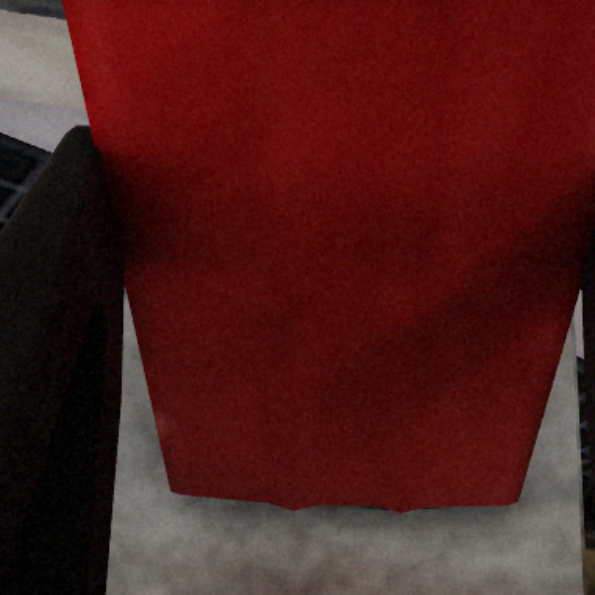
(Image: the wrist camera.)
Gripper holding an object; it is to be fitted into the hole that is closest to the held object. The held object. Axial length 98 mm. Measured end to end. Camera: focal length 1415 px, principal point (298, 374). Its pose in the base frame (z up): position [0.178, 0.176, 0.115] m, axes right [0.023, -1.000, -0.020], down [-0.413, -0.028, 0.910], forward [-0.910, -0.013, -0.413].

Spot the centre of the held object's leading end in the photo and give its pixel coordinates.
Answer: (343, 495)
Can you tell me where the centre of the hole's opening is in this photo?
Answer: (340, 486)
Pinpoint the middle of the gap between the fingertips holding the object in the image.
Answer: (352, 166)
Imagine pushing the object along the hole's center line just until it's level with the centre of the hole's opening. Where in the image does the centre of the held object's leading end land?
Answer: (337, 516)
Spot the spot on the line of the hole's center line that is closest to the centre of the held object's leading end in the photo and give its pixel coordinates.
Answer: (346, 464)
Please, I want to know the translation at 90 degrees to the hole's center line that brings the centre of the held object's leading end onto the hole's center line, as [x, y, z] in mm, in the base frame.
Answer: [0.0, -0.4, -4.2]
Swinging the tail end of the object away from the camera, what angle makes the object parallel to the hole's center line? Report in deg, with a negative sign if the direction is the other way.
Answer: -4
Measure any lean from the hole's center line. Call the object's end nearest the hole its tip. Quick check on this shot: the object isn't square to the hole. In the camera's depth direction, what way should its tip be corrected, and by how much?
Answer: Away from the camera, 4°
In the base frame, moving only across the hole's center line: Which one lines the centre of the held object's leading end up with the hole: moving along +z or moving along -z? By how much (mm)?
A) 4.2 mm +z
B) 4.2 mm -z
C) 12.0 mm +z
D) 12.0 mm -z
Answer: B
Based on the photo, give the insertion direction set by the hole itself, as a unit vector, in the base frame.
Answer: [-1.00, 0.04, 0.00]
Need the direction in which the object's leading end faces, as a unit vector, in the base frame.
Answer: [-1.00, -0.04, 0.09]
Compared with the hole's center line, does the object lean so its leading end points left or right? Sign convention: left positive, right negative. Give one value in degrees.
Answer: -6
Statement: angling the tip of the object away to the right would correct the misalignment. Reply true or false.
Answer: false
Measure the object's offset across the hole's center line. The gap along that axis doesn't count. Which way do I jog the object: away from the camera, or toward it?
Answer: away
